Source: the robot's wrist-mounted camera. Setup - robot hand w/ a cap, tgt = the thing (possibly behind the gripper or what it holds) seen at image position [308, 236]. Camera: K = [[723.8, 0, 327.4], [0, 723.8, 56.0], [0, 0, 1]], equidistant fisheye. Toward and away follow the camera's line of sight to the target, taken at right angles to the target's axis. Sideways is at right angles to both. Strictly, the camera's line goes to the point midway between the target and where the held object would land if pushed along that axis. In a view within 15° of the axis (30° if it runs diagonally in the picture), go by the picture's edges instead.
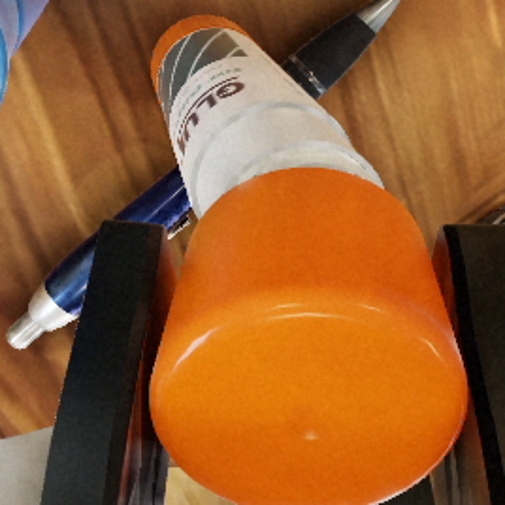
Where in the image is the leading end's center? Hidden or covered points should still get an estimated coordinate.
(307, 275)

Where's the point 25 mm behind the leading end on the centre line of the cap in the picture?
(317, 424)

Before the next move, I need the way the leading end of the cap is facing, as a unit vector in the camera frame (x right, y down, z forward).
[-0.06, -0.24, 0.97]

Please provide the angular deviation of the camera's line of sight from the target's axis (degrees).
32°

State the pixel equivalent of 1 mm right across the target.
7.6

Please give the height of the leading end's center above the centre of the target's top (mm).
12.7 mm

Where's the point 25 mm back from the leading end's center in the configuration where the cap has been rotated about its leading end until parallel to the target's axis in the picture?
(391, 412)

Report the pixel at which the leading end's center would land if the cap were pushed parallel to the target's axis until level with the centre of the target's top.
(279, 227)

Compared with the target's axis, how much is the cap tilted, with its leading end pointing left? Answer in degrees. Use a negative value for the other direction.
-13

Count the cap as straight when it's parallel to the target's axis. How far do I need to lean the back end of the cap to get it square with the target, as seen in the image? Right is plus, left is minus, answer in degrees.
13°

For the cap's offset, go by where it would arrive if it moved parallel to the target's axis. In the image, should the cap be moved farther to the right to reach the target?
Yes

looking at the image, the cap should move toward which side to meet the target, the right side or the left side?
the right side

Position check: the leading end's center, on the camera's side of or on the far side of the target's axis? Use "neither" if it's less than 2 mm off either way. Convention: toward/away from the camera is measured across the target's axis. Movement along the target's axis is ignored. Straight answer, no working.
camera's side

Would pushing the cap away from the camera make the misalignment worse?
No
